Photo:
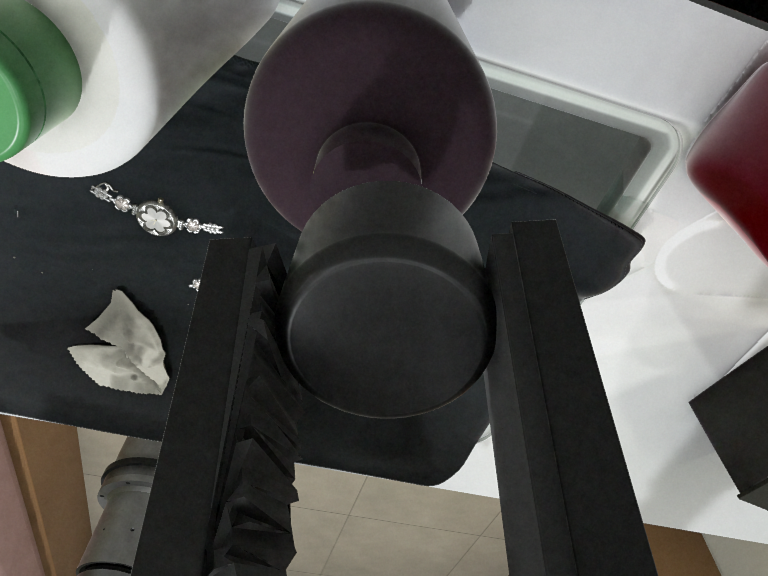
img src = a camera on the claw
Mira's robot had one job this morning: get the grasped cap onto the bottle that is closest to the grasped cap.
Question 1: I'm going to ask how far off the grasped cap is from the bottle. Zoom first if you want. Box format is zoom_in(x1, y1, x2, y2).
zoom_in(230, 70, 590, 430)
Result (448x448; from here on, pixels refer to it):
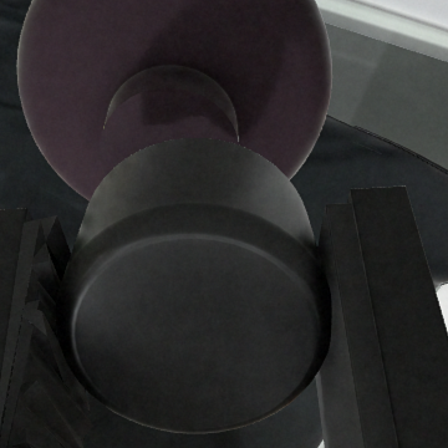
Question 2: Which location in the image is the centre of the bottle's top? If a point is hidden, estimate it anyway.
(169, 155)
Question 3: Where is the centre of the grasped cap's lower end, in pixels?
(195, 245)
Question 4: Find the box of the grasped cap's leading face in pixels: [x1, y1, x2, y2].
[82, 136, 310, 335]
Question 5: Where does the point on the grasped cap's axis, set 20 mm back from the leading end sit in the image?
(194, 324)
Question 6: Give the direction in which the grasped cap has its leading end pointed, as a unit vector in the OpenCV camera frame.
[0.02, -0.53, 0.85]
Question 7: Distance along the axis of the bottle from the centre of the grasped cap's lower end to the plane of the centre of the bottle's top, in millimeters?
29 mm
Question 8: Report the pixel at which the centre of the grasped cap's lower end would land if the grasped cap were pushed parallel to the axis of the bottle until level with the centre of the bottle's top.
(197, 154)
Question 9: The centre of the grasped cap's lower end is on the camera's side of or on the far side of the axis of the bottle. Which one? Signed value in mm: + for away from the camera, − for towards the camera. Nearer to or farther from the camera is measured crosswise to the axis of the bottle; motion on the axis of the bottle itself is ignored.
-1
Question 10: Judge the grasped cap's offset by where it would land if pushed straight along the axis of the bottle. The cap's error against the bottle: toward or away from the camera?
Toward
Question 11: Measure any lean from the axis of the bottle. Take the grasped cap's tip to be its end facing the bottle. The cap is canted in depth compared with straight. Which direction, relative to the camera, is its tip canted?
Away from the camera
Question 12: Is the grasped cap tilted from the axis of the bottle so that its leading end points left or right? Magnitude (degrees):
right, 1 deg
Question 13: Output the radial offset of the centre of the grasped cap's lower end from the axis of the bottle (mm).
5 mm
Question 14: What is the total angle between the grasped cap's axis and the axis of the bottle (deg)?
6 deg
